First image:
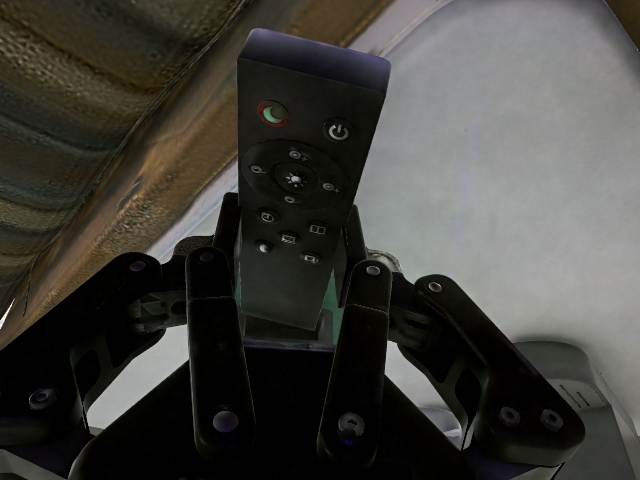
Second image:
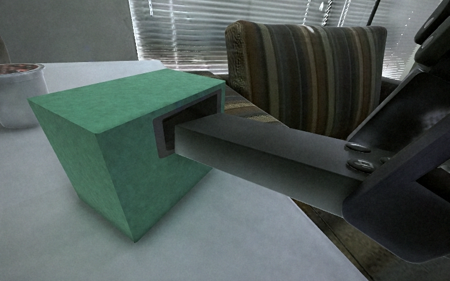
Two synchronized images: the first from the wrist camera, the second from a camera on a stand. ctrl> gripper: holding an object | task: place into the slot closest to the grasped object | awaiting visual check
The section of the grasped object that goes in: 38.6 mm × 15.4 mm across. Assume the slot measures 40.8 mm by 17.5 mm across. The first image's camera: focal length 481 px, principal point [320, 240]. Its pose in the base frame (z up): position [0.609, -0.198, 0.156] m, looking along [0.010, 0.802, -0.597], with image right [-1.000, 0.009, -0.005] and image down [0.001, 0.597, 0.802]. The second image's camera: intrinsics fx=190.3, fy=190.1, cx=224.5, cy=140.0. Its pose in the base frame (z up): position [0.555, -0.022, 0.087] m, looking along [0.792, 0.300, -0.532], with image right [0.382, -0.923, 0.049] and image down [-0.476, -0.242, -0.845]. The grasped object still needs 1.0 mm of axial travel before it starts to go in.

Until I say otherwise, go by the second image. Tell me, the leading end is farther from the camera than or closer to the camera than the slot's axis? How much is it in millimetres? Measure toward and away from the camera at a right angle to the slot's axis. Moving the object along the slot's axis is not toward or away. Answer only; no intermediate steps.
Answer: farther, 5.7 mm
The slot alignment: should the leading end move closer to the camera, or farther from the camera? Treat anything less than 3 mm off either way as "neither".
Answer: closer
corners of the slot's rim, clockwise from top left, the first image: [246, 304], [324, 310], [324, 341], [242, 336]
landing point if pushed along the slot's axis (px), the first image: [281, 310]
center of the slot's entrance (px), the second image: [194, 120]
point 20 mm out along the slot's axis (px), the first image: [288, 303]
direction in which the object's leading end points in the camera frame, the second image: [-0.86, -0.26, 0.43]
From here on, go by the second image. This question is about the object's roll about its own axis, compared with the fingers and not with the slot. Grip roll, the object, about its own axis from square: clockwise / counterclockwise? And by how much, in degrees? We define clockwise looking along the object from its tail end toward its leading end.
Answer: clockwise, 11 deg
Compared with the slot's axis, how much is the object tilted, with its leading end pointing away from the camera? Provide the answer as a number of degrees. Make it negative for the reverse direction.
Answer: 1
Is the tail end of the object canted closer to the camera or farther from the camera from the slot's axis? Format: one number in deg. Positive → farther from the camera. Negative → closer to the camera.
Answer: -1
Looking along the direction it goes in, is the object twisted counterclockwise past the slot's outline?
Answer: No.
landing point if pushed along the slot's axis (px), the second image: [197, 130]
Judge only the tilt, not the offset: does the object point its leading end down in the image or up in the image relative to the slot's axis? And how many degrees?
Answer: down, 3 deg
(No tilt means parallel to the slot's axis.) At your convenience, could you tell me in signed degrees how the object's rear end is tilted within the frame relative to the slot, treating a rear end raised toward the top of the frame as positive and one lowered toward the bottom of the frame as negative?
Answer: +3°
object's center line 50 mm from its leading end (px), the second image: [296, 160]
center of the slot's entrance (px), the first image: [284, 322]
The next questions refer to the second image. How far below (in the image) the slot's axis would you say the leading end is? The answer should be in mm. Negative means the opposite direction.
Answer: 4.3
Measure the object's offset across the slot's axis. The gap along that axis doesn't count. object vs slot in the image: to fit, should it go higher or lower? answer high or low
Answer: high
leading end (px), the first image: [281, 309]
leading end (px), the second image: [199, 131]
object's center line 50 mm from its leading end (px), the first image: [288, 259]
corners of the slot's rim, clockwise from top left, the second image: [161, 119], [217, 93], [216, 121], [166, 154]
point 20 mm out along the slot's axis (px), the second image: [229, 132]
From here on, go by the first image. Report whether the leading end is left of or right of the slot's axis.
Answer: left
